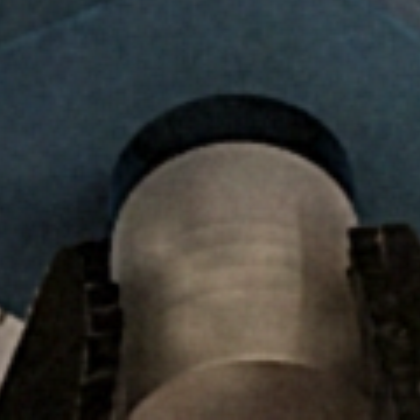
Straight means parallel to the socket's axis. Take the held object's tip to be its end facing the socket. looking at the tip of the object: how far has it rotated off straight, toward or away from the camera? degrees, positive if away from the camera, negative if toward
+4°
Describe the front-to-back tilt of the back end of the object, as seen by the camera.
Leaning toward the camera
